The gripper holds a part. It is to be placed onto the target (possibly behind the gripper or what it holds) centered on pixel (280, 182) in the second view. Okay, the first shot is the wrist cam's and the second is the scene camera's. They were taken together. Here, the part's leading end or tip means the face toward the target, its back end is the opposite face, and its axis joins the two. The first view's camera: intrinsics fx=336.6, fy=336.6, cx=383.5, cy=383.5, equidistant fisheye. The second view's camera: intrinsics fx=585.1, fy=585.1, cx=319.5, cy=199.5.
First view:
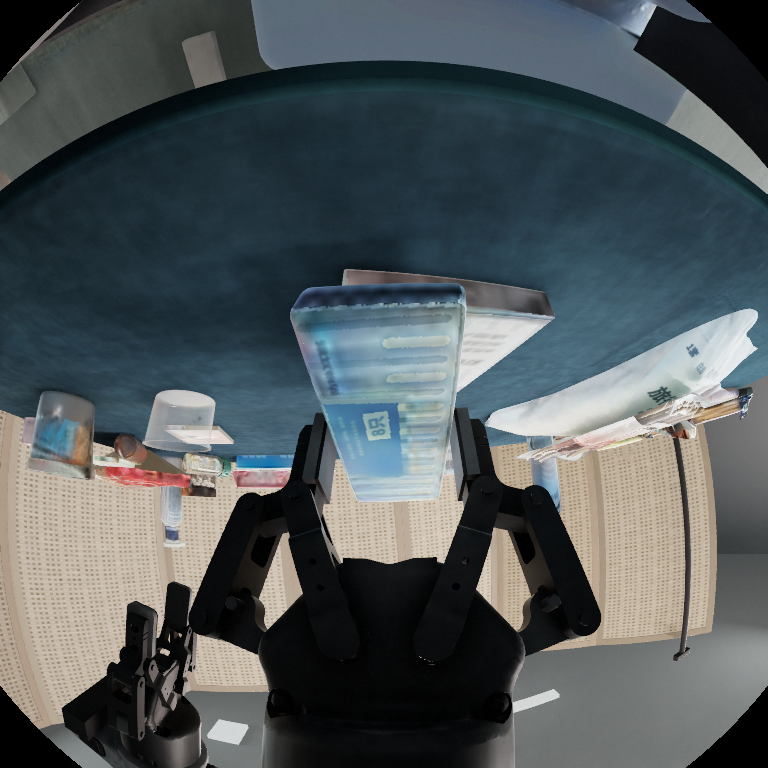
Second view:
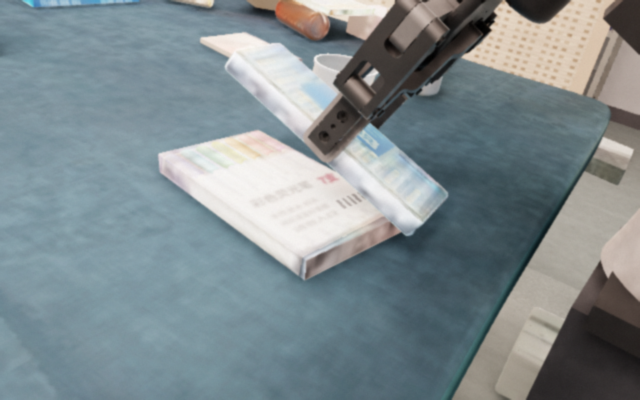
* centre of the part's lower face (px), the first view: (393, 417)
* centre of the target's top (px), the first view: (417, 369)
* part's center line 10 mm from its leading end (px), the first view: (393, 434)
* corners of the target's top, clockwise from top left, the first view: (349, 298), (557, 317), (447, 402), (327, 403)
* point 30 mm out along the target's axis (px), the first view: (423, 420)
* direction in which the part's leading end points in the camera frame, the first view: [0.00, -0.74, 0.67]
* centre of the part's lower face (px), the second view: (332, 141)
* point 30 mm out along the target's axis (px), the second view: (287, 138)
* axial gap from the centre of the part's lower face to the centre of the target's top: 31.7 mm
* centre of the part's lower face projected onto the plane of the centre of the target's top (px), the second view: (323, 186)
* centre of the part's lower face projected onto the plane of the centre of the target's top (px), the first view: (388, 356)

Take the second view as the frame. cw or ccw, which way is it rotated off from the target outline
ccw

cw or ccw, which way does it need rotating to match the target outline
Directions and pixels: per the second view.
cw

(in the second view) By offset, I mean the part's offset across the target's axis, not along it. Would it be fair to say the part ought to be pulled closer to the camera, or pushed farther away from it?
pulled

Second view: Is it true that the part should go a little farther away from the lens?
No

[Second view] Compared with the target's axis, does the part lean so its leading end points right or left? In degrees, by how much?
23° left

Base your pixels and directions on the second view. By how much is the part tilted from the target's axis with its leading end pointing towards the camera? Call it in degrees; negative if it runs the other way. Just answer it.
-7

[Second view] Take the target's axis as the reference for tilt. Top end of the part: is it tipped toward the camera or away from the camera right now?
toward

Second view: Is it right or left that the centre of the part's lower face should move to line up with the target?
left

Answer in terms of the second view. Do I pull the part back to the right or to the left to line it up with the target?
left

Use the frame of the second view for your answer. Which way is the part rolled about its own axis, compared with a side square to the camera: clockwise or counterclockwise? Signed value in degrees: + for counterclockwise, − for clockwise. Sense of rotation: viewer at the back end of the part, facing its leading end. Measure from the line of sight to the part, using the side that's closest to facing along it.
-11

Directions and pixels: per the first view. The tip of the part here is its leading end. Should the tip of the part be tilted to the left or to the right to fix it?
The tip should be tilted to the left.

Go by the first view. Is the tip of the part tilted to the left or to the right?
The tip is tilted to the right.

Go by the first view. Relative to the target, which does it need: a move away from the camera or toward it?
away

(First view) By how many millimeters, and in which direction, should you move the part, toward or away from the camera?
23.6 mm away from the camera
